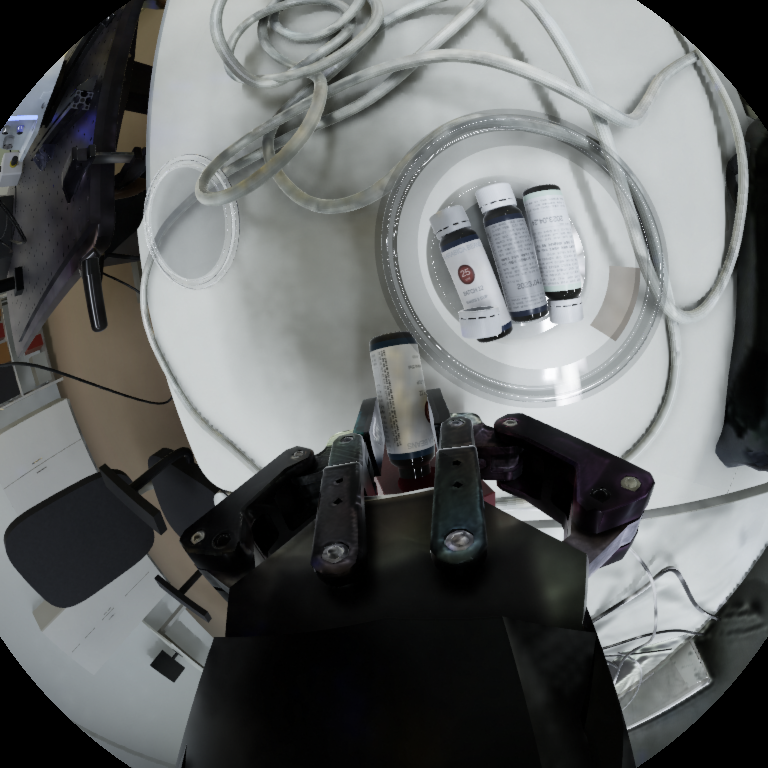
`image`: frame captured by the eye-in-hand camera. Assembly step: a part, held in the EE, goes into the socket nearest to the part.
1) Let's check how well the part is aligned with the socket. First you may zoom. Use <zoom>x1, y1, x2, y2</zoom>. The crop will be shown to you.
<zoom>270, 290, 540, 560</zoom>
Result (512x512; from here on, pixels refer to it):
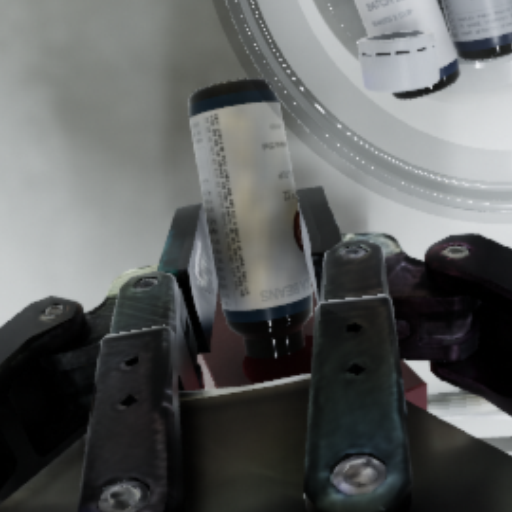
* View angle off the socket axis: 54°
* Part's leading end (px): [275, 348]
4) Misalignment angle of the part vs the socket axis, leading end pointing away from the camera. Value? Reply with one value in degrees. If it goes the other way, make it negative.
-20
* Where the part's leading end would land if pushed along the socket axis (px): [277, 362]
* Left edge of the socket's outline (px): [242, 367]
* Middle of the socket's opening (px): [287, 359]
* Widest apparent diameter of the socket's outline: 91 px
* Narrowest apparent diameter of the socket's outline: 53 px
